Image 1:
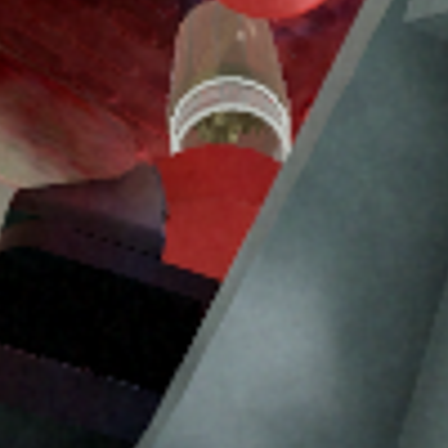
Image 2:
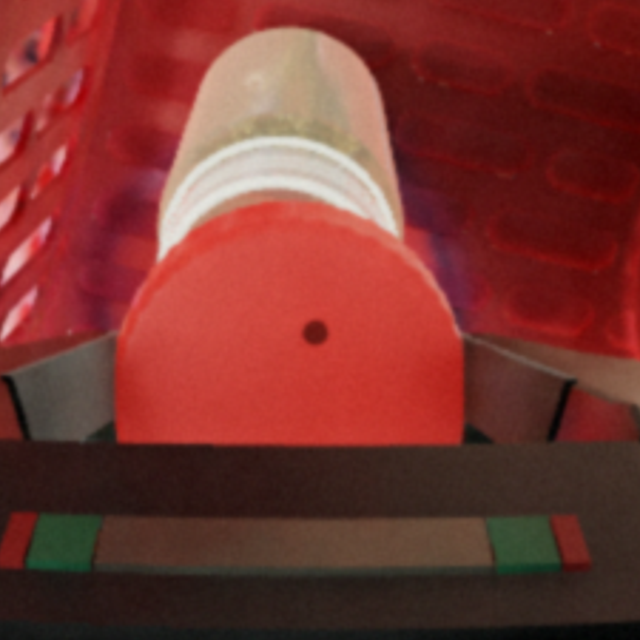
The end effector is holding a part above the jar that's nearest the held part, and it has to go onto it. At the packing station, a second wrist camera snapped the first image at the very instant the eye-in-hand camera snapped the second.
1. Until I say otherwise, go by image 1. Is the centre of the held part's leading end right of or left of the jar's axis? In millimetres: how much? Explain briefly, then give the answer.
Leading end at [224, 208], jar at [231, 158]
Gap along the axis ≈ 26.7 mm
Pushed straight on, it lands at [222, 156]
Its miss has a component of 8.5 px left
Scale that way ≈ 3.46 px/mm
Offset = 8.5 / 3.46 = 2.5 mm
Final answer: 2.5 mm left
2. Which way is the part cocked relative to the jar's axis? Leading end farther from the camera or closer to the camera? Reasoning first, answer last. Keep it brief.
Leading end at [224, 208]
10 mm back along its center line: [221, 238]
If it were straight, that would be at [225, 232]
The difference has a component of 6.7 px farther from the camera
At about 3.43 px/mm, that's 6.7 / 3.43 = 2.0 mm
Its back end leans asin(2.0 / 10) = 12° that way, so its leading end points closer to the camera
Final answer: closer
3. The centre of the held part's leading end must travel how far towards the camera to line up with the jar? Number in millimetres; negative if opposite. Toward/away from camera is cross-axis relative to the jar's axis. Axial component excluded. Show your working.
Image 1: leading end at [224, 208], jar at [231, 158]
Image 2: leading end at [289, 368], jar at [275, 290]
Let g be the gap along the axis, d the offset away from image 1's camera, and s the offset to the right in image 1
s ≈ -2.4 mm
In image 1 it looks 12.6 mm out along the axis: 0.5 g + 0.87 d + 0.01 s = 12.6
In image 2 it looks 9.6 mm out along the axis: 0.38 g - 0.81 d + 0.45 s = 9.6
Solving: g = 26.5 mm, d = -0.7 mm
Final answer: -0.7
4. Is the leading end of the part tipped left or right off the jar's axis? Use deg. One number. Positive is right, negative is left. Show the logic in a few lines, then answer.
Leading end at [224, 208]
10 mm back along its center line: [221, 238]
If it were straight, that would be at [225, 232]
The difference has a component of 4.5 px left
At about 4.16 px/mm, that's 4.5 / 4.16 = 1.1 mm
Its back end leans asin(1.1 / 10) = 6° that way, so its leading end points right
Final answer: +6
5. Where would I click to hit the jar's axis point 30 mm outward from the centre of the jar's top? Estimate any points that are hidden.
[234, 218]
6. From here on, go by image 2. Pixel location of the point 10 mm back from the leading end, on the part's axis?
[289, 386]
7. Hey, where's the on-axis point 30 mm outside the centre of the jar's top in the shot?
[268, 381]
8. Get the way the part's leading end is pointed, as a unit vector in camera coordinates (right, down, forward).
[0.04, -0.05, 1.00]
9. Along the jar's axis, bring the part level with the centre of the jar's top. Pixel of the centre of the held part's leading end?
[293, 288]
